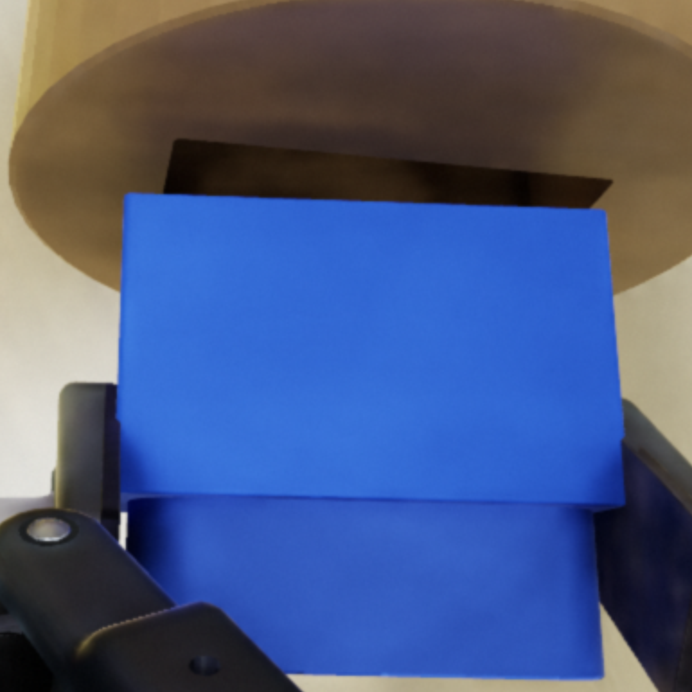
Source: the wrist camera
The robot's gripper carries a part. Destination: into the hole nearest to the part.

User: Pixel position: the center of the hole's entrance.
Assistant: (370, 209)

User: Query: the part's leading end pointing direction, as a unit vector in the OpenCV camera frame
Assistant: [0.02, -0.96, 0.29]

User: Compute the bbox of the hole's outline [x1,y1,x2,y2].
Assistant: [153, 137, 615, 269]

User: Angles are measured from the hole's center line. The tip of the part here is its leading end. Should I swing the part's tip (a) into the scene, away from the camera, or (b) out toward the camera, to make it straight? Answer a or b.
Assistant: a

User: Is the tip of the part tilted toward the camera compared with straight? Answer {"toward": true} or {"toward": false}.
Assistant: {"toward": true}

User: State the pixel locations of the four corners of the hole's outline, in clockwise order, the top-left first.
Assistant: (174, 137), (615, 179), (534, 269), (153, 235)

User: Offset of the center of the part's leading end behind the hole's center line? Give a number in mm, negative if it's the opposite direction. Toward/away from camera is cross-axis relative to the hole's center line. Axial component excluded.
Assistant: -11.9

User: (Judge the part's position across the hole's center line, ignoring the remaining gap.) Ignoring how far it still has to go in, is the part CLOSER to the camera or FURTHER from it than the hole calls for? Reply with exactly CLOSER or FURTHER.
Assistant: CLOSER

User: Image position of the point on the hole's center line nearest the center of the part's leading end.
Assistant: (371, 270)

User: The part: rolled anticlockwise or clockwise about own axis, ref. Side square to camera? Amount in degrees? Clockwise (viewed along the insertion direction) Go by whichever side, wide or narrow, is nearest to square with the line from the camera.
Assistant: 10 deg clockwise

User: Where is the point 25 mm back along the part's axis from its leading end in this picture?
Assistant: (350, 411)

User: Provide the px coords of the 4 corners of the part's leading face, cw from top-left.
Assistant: (123, 192), (608, 209), (532, 272), (123, 259)

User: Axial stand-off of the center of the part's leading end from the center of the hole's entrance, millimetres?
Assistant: 10.2 mm

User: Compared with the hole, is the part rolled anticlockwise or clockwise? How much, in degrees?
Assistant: 3 deg anticlockwise

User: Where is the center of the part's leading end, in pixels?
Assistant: (346, 236)

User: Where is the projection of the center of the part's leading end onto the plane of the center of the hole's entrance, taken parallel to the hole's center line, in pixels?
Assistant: (345, 172)

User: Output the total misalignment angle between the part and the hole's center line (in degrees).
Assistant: 9
